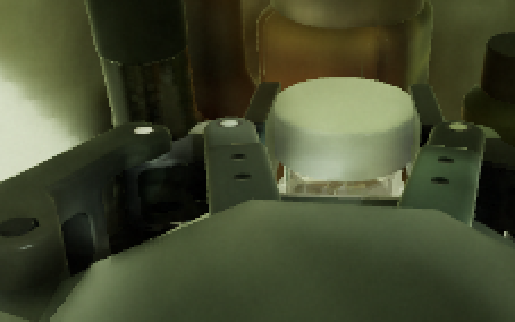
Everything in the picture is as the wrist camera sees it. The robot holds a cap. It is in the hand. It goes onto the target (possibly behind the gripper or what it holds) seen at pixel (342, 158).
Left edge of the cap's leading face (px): (272, 144)
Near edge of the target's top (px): (341, 193)
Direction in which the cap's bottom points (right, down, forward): [0.00, 0.88, 0.48]
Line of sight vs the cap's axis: 62.9°
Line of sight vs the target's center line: 57.3°
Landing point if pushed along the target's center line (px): (342, 158)
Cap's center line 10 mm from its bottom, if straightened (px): (343, 115)
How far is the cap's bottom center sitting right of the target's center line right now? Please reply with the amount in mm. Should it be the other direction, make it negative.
0.2
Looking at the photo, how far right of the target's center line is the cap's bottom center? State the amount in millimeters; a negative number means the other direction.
0.2
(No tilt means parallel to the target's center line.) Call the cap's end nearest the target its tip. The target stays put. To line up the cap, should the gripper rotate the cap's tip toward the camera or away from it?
Rotate the tip 4.5° away from the camera.
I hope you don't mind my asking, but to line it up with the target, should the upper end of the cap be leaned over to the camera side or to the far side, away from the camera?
Camera side
